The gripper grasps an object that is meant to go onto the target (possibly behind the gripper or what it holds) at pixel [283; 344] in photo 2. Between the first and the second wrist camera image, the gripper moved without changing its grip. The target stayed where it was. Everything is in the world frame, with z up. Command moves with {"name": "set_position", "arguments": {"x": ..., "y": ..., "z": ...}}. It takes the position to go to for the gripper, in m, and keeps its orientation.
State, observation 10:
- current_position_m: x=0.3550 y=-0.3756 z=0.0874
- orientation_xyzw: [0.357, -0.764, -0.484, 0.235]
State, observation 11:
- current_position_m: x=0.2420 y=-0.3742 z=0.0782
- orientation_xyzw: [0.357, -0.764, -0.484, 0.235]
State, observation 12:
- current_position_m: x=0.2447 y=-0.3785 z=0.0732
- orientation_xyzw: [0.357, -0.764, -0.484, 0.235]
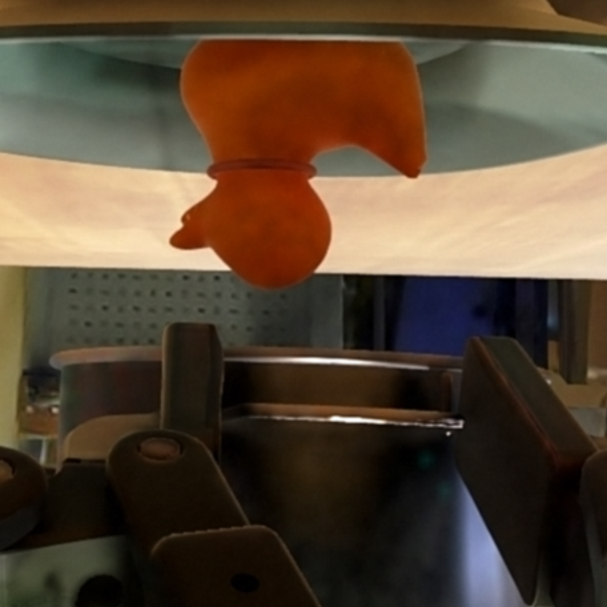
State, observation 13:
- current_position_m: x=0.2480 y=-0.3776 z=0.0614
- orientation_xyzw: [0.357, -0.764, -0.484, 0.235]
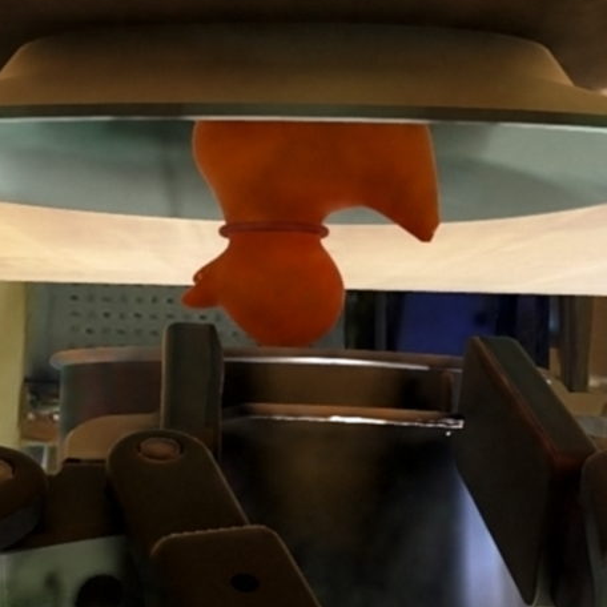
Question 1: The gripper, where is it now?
x=0.2480 y=-0.3776 z=0.0614
